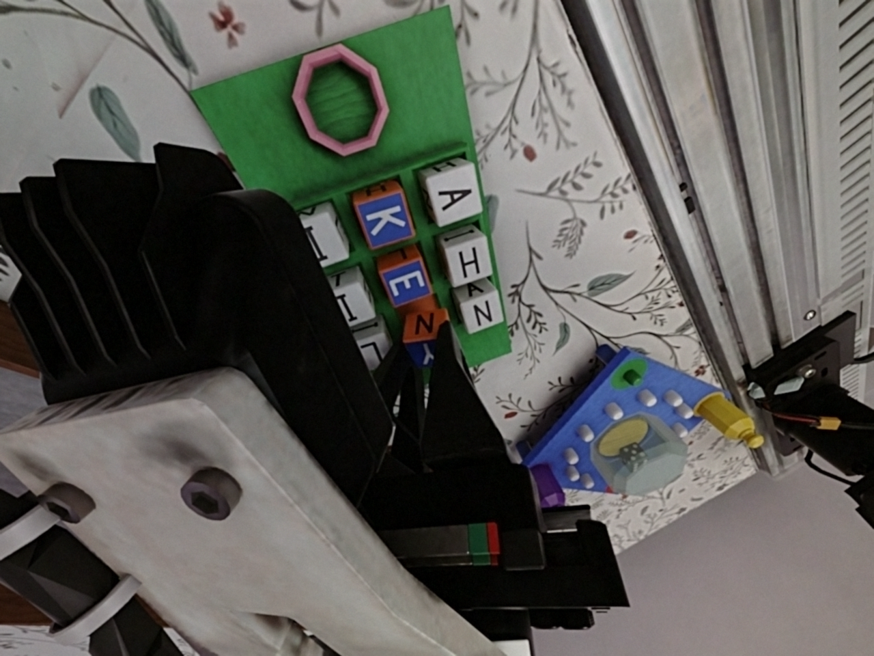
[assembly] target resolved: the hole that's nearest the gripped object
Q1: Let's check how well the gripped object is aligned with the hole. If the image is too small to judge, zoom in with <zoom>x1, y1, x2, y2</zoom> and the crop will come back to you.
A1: <zoom>360, 260, 480, 380</zoom>
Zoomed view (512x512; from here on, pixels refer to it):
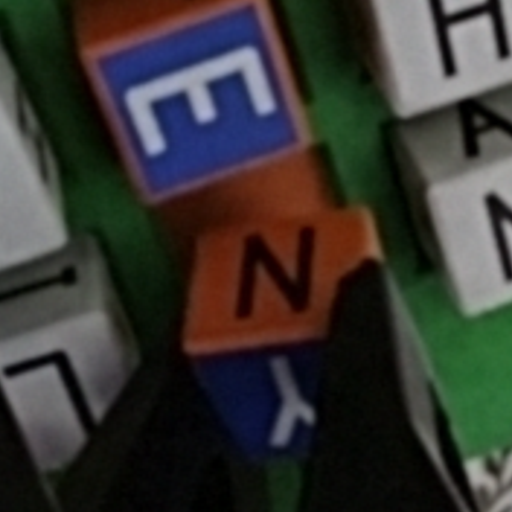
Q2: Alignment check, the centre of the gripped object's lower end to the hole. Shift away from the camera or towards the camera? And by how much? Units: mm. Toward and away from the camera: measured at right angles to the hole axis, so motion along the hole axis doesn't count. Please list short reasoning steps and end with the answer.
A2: Leading end at (302, 276), hole at (263, 252)
Gap along the axis ≈ 12.7 mm
Pushed straight in, it lands at (281, 224)
Its miss has a component of 19.8 px towards the camera
Scale that way ≈ 6.69 px/mm
Offset = 19.8 / 6.69 = 3.0 mm
So: 3.0 mm away
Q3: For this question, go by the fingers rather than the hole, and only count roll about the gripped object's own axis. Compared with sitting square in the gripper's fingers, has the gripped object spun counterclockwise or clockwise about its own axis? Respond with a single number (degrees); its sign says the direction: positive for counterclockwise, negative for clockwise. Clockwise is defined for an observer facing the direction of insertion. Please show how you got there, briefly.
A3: Across its leading end, its midline runs from (221, 288) to (385, 265)
Square in the fingers, that would run from (225, 296) to (382, 256)
So it's rolled about 8° clockwise
So: -8
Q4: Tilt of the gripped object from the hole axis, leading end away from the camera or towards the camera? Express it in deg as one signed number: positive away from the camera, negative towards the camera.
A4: -5
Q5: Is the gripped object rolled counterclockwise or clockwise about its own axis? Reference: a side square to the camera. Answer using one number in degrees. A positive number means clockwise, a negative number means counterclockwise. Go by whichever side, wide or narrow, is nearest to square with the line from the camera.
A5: -17
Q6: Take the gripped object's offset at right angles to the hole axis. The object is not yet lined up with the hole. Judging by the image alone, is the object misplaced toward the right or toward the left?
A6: Toward the right
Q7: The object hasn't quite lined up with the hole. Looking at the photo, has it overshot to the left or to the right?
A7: It has overshot to the right.
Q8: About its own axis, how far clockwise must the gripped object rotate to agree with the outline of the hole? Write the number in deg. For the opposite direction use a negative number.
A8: -2
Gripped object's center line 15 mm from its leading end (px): (295, 367)
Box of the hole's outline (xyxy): [145, 143, 372, 353]
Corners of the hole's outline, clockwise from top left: (145, 209), (325, 143), (372, 291), (206, 353)
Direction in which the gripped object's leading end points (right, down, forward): [0.04, -0.68, 0.73]
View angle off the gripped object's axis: 42°
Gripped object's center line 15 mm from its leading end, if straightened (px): (331, 348)
